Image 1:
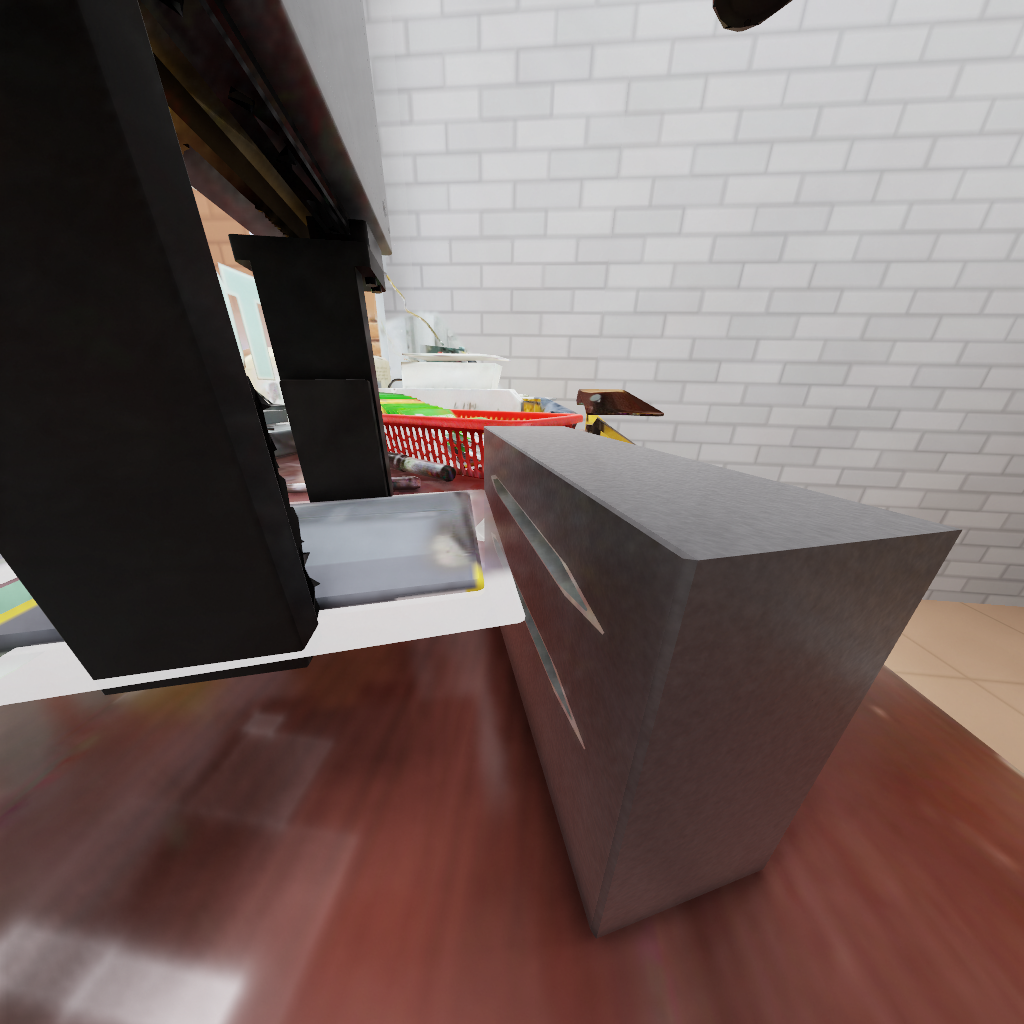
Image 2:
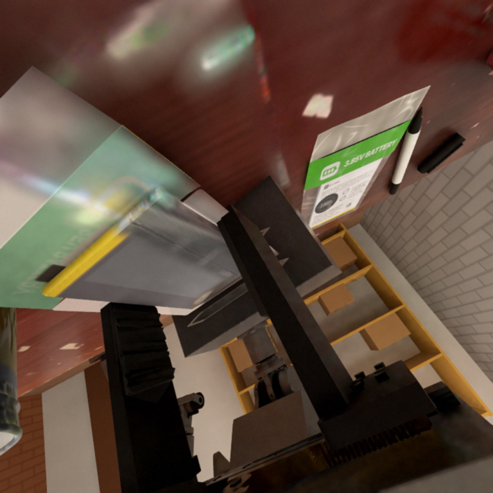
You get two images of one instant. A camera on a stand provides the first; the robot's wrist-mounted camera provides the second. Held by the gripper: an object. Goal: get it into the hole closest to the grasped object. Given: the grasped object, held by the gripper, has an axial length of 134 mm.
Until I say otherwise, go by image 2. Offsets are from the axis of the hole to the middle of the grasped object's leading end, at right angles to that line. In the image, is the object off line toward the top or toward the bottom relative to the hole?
Toward the top
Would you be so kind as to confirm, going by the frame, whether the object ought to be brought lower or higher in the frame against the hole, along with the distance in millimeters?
Lower, 5.9 mm
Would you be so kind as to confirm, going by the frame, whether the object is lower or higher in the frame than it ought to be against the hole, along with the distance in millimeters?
Higher, 5.9 mm
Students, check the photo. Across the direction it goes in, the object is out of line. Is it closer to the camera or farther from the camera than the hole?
Closer
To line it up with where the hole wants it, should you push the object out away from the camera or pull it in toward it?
Push out
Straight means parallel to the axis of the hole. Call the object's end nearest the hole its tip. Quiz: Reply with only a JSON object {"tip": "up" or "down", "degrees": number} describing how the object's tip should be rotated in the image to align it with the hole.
{"tip": "up", "degrees": 5}
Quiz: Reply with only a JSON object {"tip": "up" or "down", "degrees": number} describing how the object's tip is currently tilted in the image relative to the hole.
{"tip": "down", "degrees": 5}
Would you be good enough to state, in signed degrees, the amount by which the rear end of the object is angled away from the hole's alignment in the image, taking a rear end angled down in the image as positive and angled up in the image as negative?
-5°
